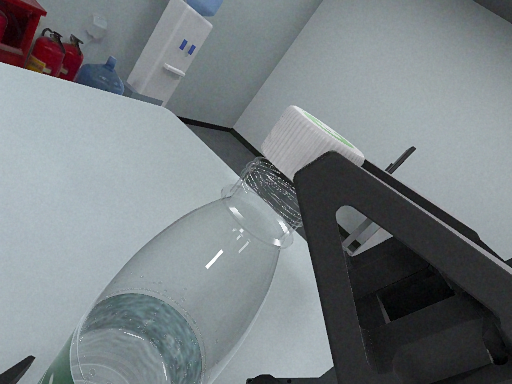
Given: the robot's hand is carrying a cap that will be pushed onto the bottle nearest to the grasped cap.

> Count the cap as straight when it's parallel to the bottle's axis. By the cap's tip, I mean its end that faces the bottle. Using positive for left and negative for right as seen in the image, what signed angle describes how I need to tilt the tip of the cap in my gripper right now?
3°

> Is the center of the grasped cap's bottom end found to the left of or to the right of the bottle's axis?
Right

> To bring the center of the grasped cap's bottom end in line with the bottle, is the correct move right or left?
Left

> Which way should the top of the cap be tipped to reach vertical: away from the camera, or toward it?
away

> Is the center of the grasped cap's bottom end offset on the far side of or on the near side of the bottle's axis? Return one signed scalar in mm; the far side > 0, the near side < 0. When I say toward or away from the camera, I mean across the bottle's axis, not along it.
2
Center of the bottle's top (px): (286, 180)
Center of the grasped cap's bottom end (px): (298, 170)
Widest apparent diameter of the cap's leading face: 90 px
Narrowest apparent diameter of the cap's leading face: 21 px
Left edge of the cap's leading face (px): (262, 144)
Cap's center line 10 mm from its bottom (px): (315, 147)
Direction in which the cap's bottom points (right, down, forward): [-0.54, 0.76, 0.36]
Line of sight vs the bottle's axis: 77°
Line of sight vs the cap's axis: 77°
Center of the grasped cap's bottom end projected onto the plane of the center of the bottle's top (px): (289, 181)
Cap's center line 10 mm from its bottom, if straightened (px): (317, 148)
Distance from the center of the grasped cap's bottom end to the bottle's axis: 2 mm
